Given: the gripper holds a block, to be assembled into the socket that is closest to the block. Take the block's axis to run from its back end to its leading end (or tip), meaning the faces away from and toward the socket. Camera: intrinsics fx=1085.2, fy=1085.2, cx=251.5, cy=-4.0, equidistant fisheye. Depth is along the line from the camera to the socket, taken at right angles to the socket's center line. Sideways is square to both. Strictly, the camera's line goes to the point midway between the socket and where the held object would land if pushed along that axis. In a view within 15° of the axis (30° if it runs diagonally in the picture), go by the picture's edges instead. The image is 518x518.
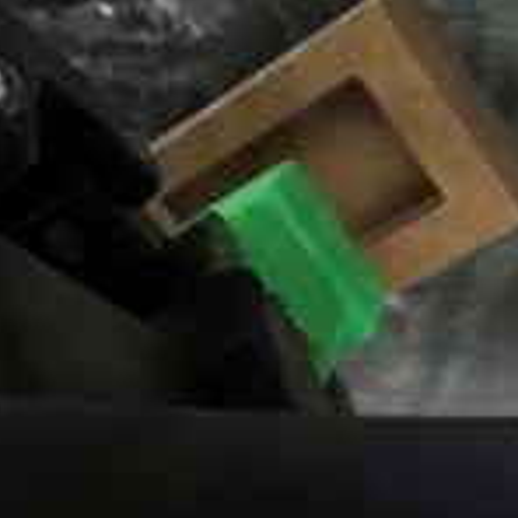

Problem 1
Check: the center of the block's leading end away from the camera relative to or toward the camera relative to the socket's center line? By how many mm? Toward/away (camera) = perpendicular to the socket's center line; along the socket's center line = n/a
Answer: Away, 9.9 mm
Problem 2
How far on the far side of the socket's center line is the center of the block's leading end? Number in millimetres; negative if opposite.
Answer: +9.9
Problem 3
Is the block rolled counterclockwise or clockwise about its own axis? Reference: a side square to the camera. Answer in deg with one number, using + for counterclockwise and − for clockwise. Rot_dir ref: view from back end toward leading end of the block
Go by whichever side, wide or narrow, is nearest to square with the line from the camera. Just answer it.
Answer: -24
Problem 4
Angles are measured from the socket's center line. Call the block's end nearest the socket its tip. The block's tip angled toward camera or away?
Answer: away
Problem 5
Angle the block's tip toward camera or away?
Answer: toward
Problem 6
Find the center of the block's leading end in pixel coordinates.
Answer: (206, 304)
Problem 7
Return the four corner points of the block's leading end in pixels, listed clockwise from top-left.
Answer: (42, 310), (292, 155), (389, 292), (133, 430)
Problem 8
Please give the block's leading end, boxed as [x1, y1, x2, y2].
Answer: [42, 155, 389, 430]
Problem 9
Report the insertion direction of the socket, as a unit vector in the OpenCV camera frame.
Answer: [0.31, -0.21, 0.93]
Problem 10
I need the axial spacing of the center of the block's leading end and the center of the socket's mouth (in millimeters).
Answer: 28.8 mm
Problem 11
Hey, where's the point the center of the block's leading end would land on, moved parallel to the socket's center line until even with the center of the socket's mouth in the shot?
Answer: (253, 243)
